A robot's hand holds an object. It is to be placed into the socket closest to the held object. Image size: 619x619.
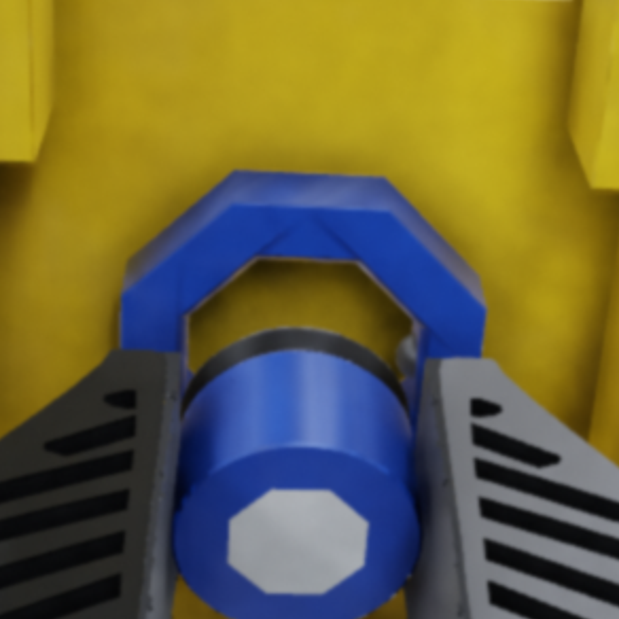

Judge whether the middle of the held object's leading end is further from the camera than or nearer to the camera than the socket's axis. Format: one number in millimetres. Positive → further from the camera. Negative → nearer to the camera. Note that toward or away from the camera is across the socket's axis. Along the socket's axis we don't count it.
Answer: 0.3
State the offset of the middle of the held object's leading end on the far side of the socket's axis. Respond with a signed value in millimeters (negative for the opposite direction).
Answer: 0.3
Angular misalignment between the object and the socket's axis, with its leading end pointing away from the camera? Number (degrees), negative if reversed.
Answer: -6
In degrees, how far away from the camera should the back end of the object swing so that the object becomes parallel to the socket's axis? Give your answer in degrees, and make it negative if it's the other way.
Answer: -6
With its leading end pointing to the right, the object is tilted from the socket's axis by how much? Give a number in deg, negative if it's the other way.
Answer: 0
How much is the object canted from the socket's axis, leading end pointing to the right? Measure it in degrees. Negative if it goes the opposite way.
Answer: 0
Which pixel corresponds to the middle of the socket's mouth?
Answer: [300, 369]
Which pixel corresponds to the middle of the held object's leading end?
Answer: [294, 407]
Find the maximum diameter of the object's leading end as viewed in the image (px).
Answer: 216
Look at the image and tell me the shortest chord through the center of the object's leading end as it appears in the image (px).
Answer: 172
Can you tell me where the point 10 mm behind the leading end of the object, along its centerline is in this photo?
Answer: [295, 473]
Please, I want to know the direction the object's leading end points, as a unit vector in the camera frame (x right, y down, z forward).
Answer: [-0.05, -0.55, 0.83]
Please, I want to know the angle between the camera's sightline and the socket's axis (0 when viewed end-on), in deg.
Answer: 30
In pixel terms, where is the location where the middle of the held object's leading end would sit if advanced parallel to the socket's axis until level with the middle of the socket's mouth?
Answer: [293, 372]
